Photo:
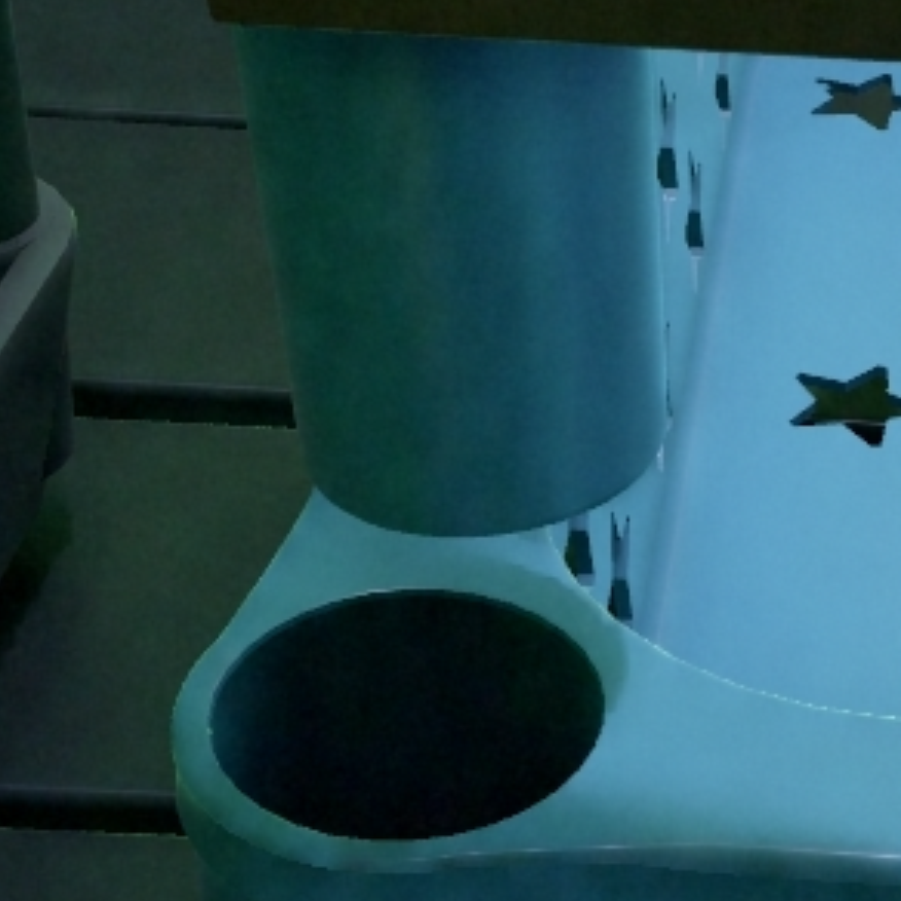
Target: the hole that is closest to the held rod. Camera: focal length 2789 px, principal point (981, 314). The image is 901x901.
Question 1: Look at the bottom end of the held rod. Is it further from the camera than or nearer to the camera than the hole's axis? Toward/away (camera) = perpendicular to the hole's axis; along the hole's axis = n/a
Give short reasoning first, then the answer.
Lower end at (488, 450), hole at (409, 705)
Gap along the axis ≈ 14.1 mm
Pushed straight in, it lands at (490, 677)
Its miss has a component of 24.3 px further from the camera
Scale that way ≈ 12.59 px/mm
Offset = 24.3 / 12.59 = 1.9 mm
Final answer: further
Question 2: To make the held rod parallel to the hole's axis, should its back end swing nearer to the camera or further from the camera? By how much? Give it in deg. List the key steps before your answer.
If it were straight, the held rod would be seen about 55° from end-on
It's seen about 58° from end-on
Its back end leans 58 - 55 = 3° further from the camera, so its lower end points nearer to the camera
Final answer: 3 degrees nearer
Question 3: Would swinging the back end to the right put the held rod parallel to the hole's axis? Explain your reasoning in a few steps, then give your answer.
Lower end at (488, 450)
20 mm back along its center line: (449, 77)
If it were straight, that would be at (484, 84)
The difference has a component of 34.5 px to the left
At about 22.59 px/mm, that's 34.5 / 22.59 = 1.5 mm
Its back end leans asin(1.5 / 20) = 4° that way, so its lower end points to the right
Final answer: yes
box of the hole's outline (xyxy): [209, 588, 602, 836]
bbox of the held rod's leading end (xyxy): [305, 358, 670, 554]
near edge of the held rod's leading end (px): (492, 553)
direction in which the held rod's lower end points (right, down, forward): [0.00, 0.87, 0.50]
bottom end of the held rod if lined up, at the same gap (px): (402, 476)
